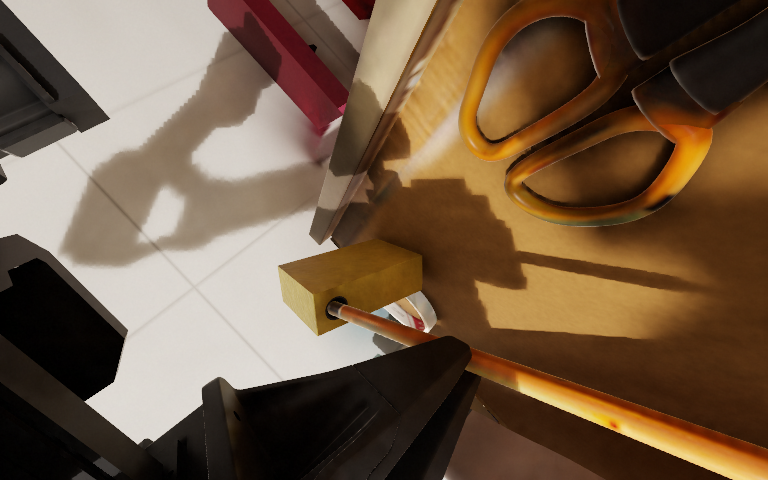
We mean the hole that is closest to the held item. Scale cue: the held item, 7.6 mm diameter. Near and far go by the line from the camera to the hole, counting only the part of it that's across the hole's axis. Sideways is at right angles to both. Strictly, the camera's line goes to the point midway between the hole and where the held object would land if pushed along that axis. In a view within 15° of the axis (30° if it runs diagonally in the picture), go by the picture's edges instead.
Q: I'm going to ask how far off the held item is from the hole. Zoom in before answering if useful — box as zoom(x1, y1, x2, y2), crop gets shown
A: zoom(280, 270, 380, 370)
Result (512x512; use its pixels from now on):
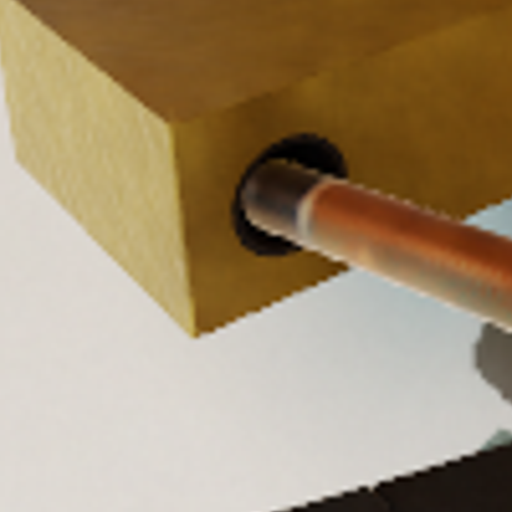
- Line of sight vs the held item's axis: 35 deg
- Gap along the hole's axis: 2.8 mm
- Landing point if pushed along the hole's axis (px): (252, 180)
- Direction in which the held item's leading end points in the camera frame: [-0.66, -0.04, 0.75]
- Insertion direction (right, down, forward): [-0.62, -0.23, 0.75]
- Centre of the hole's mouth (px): (290, 195)

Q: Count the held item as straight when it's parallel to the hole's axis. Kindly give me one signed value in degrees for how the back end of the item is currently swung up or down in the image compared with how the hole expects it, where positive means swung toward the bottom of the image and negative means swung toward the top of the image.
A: -10°

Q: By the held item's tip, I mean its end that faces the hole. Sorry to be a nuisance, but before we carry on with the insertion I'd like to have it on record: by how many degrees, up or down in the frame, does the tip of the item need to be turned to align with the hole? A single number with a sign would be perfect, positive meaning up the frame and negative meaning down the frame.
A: +10°
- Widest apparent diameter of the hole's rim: 118 px
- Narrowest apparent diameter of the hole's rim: 86 px

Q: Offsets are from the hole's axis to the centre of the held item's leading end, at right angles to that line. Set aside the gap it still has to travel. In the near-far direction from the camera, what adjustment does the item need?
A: Move it farther from the camera.
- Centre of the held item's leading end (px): (265, 190)
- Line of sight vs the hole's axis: 40 deg
